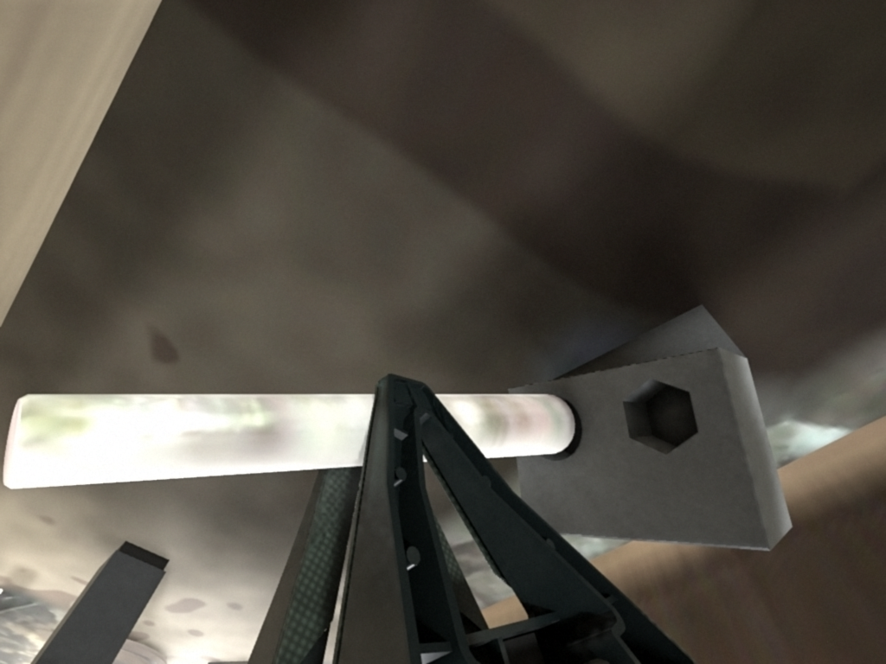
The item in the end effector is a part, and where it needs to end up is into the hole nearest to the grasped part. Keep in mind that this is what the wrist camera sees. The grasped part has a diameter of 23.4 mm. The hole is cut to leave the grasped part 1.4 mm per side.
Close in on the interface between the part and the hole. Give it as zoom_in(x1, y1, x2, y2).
zoom_in(400, 320, 600, 520)
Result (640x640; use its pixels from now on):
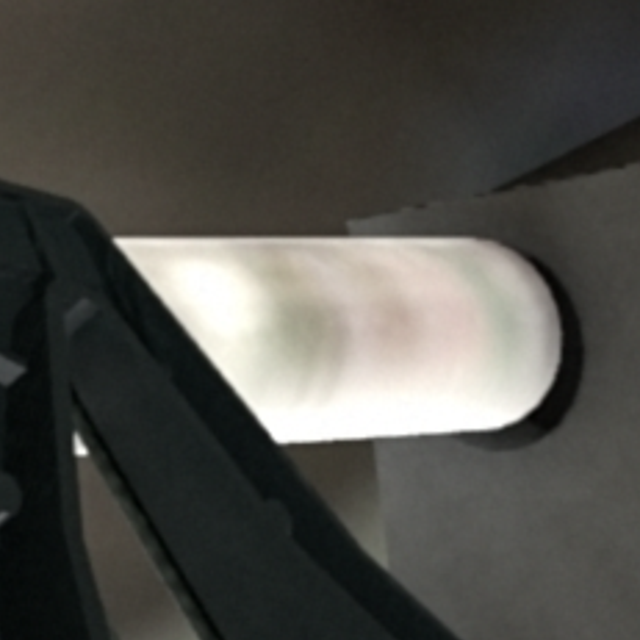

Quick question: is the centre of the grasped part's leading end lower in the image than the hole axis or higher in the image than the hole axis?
Higher

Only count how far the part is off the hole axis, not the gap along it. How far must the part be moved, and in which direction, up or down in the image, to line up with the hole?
2 mm down

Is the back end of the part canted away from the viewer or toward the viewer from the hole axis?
Toward

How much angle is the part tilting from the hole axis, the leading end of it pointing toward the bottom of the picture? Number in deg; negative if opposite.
0

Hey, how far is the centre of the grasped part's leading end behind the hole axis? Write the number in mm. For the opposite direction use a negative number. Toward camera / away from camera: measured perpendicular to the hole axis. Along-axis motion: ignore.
0
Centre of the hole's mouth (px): (488, 344)
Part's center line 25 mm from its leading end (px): (370, 335)
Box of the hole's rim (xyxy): [402, 240, 584, 451]
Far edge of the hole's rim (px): (402, 346)
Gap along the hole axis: 2 mm
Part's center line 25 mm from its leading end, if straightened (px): (358, 335)
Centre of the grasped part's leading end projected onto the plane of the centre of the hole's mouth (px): (486, 332)
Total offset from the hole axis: 2 mm
